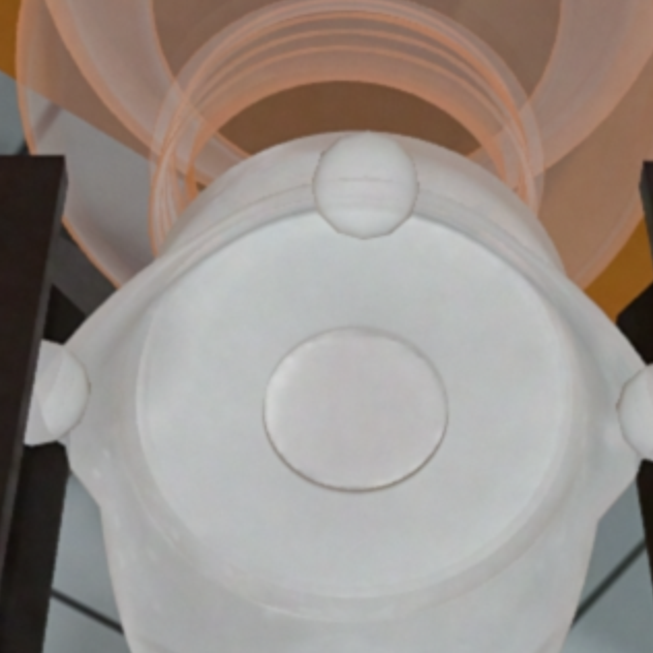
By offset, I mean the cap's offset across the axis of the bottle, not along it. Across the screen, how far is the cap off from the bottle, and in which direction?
2.0 mm to the right
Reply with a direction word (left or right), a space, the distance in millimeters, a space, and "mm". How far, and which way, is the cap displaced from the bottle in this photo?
right 2.0 mm
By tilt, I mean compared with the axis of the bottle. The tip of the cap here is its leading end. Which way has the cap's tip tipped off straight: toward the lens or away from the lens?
Away from the lens, by 9°.
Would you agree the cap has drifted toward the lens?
No
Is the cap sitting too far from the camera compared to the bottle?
Yes
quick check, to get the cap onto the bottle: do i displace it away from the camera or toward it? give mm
toward the camera, 1.9 mm
